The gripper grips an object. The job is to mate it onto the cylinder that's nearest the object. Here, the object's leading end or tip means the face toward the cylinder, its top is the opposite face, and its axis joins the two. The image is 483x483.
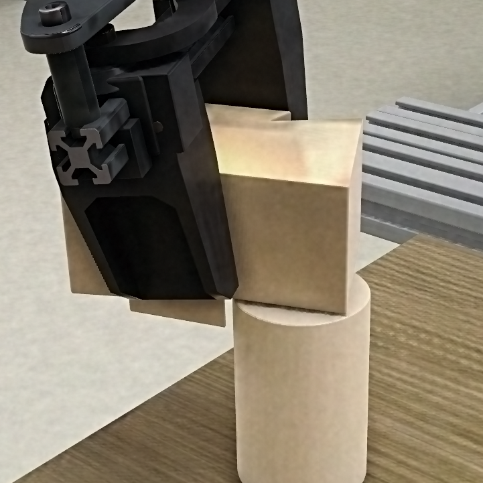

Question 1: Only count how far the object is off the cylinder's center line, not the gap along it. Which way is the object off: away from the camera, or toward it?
away

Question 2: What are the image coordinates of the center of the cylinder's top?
[301, 290]

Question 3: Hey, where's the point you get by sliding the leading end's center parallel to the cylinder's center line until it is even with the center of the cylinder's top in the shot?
[212, 276]

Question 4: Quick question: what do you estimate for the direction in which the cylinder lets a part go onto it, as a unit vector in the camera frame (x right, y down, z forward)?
[0.05, 0.89, 0.46]

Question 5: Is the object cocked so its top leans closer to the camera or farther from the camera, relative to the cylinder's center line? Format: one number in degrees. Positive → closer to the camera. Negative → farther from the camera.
4

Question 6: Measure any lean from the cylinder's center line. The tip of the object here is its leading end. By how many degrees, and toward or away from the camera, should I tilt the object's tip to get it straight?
4 degrees, toward the camera.

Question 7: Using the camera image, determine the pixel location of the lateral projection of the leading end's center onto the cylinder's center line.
[301, 283]

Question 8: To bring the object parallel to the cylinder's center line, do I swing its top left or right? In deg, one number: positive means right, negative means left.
0

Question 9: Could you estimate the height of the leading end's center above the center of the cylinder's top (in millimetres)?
1.8 mm

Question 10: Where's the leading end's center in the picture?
[212, 268]
